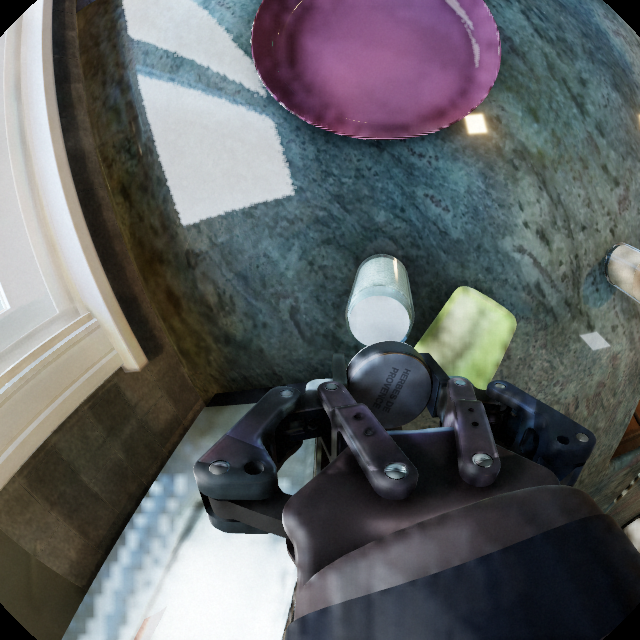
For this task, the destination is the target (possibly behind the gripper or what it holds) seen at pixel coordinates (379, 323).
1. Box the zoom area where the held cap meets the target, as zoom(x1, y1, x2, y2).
zoom(260, 230, 480, 450)
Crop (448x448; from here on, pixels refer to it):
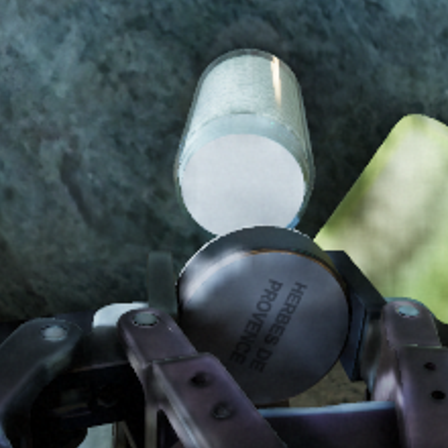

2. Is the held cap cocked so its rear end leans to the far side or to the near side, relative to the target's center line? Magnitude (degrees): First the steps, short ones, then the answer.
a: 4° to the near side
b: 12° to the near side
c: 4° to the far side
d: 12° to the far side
Leading end at (256, 305)
10 mm back along its center line: (262, 323)
If it were straight, that would be at (255, 330)
The difference has a component of 6.1 px to the near side
At about 3.07 px/mm, that's 6.1 / 3.07 = 2.0 mm
Its rear end leans asin(2.0 / 10) = 12° that way, so its leading end points to the far side
So: b

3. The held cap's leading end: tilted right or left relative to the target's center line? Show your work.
Leading end at (256, 305)
10 mm back along its center line: (262, 323)
If it were straight, that would be at (255, 330)
The difference has a component of 6.7 px right
At about 4.04 px/mm, that's 6.7 / 4.04 = 1.7 mm
Its rear end leans asin(1.7 / 10) = 10° that way, so its leading end points left
So: left

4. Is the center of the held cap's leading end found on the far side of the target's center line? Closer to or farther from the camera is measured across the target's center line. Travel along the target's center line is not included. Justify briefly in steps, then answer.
Leading end at (256, 305), target at (242, 191)
Gap along the axis ≈ 33.8 mm
Pushed straight on, it lands at (258, 236)
Its miss has a component of 44.5 px to the far side
Scale that way ≈ 2.88 px/mm
Offset = 44.5 / 2.88 = 15.5 mm
So: yes
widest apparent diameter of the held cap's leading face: 171 px
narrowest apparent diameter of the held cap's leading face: 148 px
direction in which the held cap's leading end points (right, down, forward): [0.05, -0.27, 0.96]
